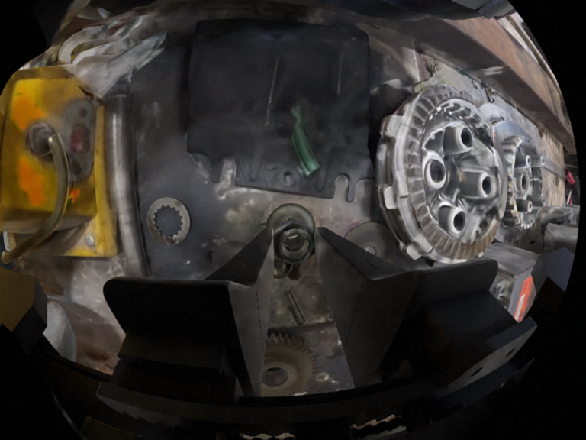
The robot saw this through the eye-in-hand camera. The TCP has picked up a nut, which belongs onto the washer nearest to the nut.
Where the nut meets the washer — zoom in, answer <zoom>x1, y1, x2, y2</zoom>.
<zoom>220, 170, 330, 280</zoom>
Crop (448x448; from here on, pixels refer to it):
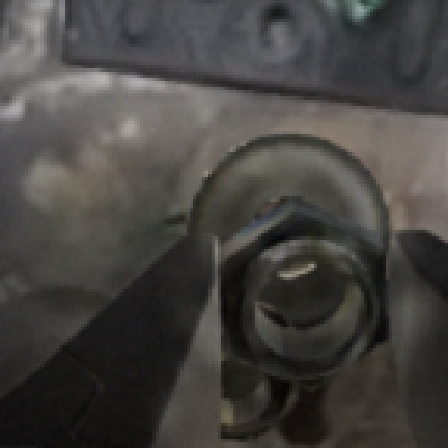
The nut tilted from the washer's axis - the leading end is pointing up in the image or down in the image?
Up
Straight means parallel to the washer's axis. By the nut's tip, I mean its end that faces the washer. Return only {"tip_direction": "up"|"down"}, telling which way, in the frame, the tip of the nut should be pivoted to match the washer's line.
{"tip_direction": "down"}
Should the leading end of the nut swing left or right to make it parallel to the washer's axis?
Left
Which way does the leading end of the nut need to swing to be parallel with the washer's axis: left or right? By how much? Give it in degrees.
Left, 5°
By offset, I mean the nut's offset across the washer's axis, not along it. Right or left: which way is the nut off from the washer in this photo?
It's off to the left.
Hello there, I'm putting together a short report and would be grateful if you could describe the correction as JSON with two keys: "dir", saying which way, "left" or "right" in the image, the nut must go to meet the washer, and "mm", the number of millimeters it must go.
{"dir": "right", "mm": 1.4}
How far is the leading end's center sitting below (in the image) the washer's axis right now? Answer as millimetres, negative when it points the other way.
3.2
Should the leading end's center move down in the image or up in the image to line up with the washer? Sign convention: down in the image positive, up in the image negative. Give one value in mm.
-3.2
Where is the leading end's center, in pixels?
(300, 284)
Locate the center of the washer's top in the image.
(290, 237)
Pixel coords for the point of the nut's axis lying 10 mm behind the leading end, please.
(307, 314)
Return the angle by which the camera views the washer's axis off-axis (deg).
14°
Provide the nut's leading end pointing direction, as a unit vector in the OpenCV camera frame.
[-0.08, -0.26, 0.96]
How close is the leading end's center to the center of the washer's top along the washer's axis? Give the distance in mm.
Can't tell exactly from nearly end-on: about 4 to 18 mm. A side view would settle it.
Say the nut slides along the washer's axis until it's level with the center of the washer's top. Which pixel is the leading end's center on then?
(280, 259)
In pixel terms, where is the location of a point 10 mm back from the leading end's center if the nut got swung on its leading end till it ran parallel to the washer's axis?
(315, 304)
